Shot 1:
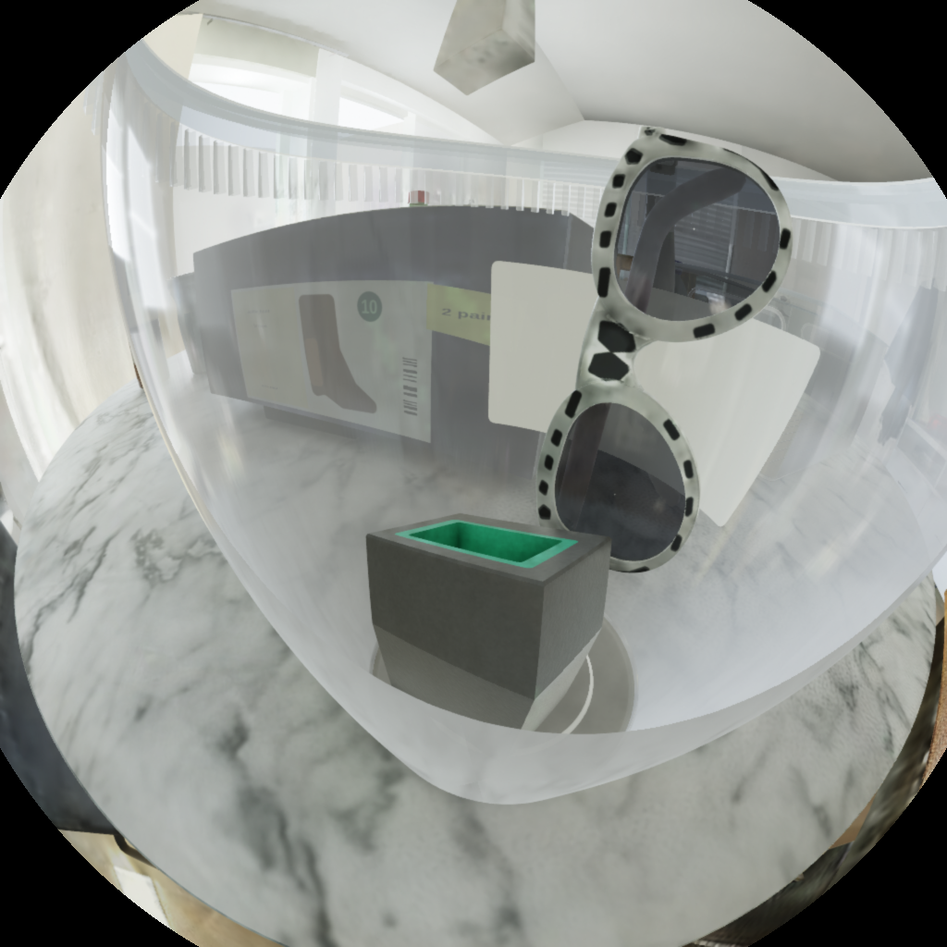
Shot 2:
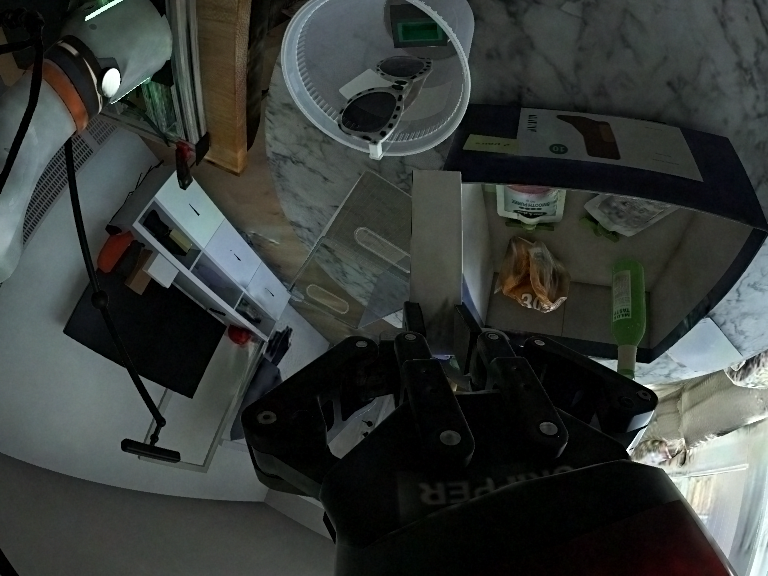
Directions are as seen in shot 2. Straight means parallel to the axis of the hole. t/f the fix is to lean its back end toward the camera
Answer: true

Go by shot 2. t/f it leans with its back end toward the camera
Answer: false

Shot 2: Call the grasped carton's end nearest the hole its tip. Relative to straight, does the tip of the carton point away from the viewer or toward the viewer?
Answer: toward

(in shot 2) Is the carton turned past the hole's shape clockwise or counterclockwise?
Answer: clockwise

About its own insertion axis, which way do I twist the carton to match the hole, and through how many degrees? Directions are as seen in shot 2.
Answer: Counterclockwise, through 3 degrees.

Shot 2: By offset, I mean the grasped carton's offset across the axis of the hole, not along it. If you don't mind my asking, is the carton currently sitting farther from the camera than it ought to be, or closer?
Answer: closer

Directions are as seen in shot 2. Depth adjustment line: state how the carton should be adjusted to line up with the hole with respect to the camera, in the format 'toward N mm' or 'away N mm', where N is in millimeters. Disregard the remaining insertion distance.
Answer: away 0.6 mm

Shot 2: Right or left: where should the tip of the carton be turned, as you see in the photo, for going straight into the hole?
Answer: left

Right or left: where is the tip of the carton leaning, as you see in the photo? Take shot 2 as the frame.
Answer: right
